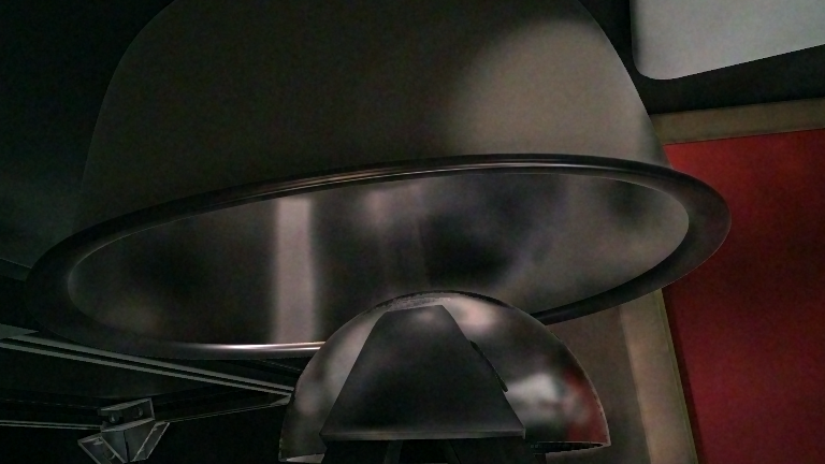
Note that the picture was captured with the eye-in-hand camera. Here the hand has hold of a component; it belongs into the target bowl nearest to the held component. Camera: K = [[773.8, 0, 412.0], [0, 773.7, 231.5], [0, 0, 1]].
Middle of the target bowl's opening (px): (388, 292)
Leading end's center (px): (435, 299)
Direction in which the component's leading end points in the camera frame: [-0.04, -0.95, 0.32]
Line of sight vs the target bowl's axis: 76 degrees
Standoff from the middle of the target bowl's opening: 1.3 mm
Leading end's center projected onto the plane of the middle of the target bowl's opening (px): (434, 293)
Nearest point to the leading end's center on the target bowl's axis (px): (389, 299)

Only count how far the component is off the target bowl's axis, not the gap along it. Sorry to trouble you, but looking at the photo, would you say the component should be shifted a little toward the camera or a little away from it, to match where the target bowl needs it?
toward

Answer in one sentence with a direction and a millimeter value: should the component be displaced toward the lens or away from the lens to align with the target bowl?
It should be displaced 5.1 mm toward the lens.

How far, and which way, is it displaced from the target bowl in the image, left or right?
9.0 mm right

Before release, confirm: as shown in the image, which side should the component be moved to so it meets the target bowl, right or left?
Left

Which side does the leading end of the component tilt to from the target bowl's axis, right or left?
Right

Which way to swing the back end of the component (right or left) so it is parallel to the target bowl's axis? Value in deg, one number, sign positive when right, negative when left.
4

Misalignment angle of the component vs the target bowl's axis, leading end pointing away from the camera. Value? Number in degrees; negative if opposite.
1
